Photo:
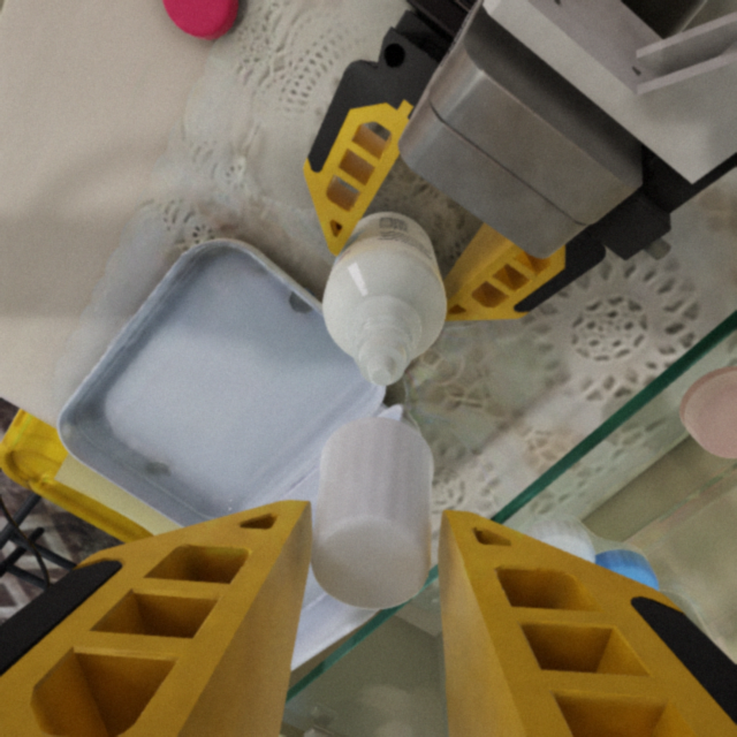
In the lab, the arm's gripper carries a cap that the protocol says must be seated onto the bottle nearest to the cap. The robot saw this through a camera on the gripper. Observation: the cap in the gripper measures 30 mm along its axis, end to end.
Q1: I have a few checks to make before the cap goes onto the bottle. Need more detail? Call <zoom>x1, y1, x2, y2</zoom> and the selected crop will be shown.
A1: <zoom>250, 300, 560, 610</zoom>
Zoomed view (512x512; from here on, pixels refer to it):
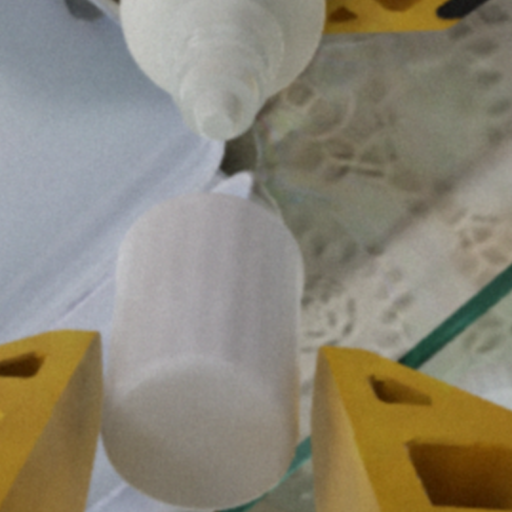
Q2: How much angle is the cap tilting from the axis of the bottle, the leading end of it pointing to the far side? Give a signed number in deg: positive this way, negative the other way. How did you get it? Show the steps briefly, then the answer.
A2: Leading end at (209, 272)
30 mm back along its center line: (198, 441)
If it were straight, that would be at (198, 458)
The difference has a component of 16.2 px to the near side
At about 6.98 px/mm, that's 16.2 / 6.98 = 2.3 mm
Its rear end leans asin(2.3 / 30) = 4° that way, so its leading end points to the far side
So: 4
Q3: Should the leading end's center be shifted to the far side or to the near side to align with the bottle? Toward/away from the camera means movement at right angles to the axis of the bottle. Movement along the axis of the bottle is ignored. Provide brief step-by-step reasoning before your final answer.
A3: Leading end at (209, 272), bottle at (217, 126)
Gap along the axis ≈ 30.1 mm
Pushed straight on, it lands at (217, 157)
Its miss has a component of 31.3 px to the far side
Scale that way ≈ 5.33 px/mm
Offset = 31.3 / 5.33 = 5.9 mm
So: Near side
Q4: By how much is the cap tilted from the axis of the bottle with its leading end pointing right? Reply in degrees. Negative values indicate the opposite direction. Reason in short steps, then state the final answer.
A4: Leading end at (209, 272)
30 mm back along its center line: (198, 441)
If it were straight, that would be at (198, 458)
The difference has a component of 1.4 px left
At about 9.95 px/mm, that's 1.4 / 9.95 = 0.1 mm
Its rear end leans asin(0.1 / 30) = 0° that way
So: 0
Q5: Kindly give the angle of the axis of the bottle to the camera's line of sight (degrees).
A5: 28
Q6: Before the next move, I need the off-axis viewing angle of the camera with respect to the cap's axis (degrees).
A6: 34
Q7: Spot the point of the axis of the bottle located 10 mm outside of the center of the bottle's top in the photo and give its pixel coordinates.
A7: (215, 157)
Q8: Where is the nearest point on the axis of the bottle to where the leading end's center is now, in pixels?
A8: (210, 235)
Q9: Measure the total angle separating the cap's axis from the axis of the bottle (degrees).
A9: 4
